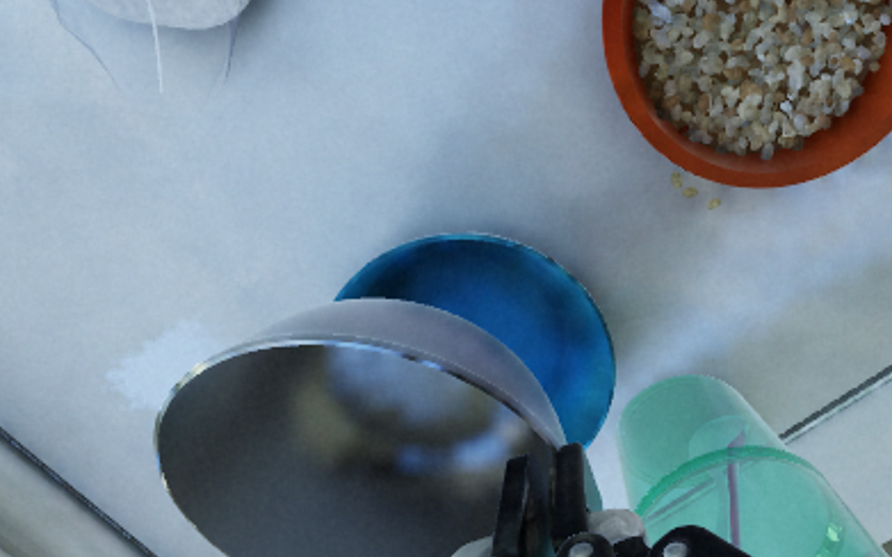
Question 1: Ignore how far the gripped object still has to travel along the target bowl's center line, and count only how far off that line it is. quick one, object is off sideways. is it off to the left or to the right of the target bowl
to the left
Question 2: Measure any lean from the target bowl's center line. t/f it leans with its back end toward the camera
false
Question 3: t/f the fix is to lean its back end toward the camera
true
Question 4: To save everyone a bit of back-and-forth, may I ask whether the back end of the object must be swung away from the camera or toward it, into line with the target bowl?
Toward
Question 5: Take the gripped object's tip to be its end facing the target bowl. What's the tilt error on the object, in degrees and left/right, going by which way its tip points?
5° right
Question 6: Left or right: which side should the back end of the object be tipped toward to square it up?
Right
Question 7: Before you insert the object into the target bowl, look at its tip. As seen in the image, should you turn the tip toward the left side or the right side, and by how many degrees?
The left side, 5 degrees
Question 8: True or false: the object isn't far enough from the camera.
True
